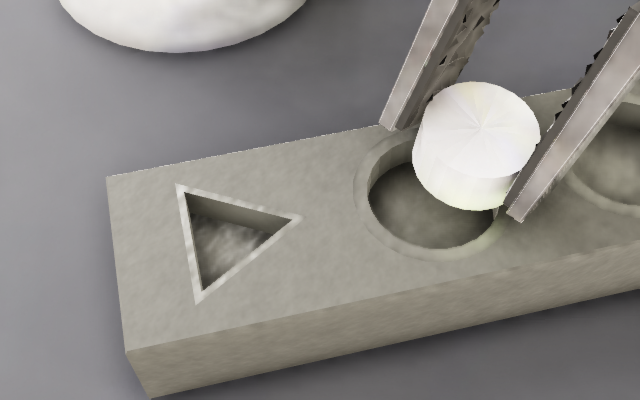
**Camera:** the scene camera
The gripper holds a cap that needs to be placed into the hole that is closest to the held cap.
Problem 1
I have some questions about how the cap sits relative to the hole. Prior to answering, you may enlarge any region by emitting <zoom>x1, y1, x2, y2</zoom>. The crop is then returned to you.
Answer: <zoom>260, 0, 640, 380</zoom>
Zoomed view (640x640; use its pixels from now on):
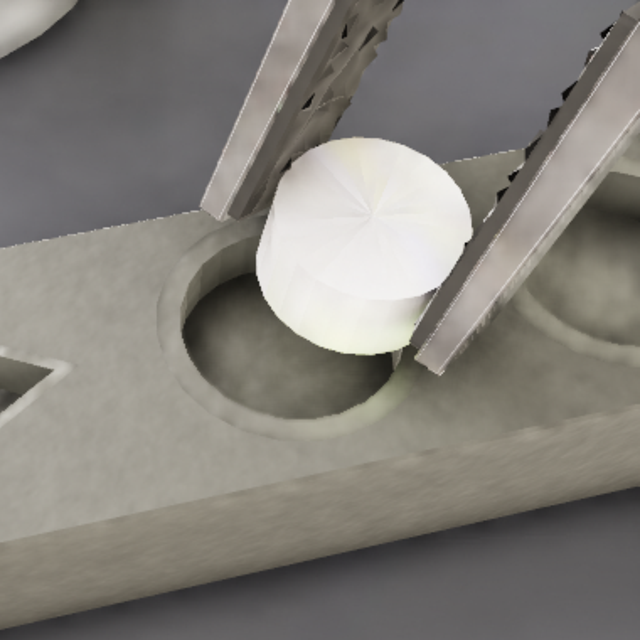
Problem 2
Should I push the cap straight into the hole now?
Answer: Not yet. Tilt the cap's top 3° left, pivoting on its lower end. Move the cap 7 mm left and 8 mm toward the camera. Then guide it straight in.
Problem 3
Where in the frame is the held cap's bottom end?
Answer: (349, 279)
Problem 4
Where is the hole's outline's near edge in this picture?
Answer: (269, 416)
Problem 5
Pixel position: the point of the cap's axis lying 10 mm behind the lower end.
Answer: (363, 241)
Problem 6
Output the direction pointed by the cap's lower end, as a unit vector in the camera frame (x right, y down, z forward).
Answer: [-0.05, 0.51, 0.86]
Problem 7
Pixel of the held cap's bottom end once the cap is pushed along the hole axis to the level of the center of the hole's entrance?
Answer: (347, 286)
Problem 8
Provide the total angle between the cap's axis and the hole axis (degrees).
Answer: 4
